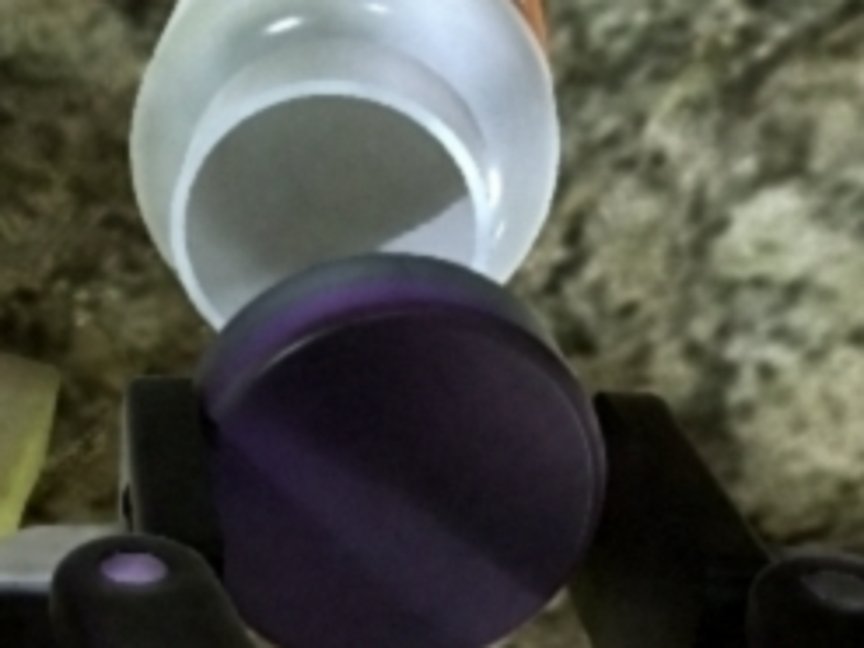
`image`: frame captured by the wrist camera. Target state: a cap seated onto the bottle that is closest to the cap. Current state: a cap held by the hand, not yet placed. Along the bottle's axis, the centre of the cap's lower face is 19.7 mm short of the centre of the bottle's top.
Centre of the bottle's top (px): [328, 233]
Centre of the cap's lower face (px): [374, 436]
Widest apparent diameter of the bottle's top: 322 px
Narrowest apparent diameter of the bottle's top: 294 px
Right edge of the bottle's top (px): [491, 250]
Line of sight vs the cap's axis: 28°
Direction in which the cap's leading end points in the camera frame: [-0.02, -0.42, 0.91]
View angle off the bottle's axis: 23°
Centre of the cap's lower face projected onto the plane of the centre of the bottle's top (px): [381, 347]
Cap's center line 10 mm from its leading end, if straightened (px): [370, 488]

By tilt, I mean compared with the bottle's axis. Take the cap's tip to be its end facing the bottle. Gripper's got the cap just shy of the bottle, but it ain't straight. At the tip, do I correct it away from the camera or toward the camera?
Toward

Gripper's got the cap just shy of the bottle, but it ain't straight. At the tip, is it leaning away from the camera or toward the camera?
Away

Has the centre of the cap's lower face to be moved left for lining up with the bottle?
Yes

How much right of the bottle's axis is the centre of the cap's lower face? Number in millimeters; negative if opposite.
7

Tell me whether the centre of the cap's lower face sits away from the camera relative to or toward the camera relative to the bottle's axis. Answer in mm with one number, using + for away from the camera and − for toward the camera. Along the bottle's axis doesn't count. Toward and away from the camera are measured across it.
13

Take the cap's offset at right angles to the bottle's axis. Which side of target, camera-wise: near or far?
Far.

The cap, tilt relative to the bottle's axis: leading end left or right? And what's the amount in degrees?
Left, 11°

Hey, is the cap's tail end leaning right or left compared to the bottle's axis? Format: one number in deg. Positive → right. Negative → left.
11
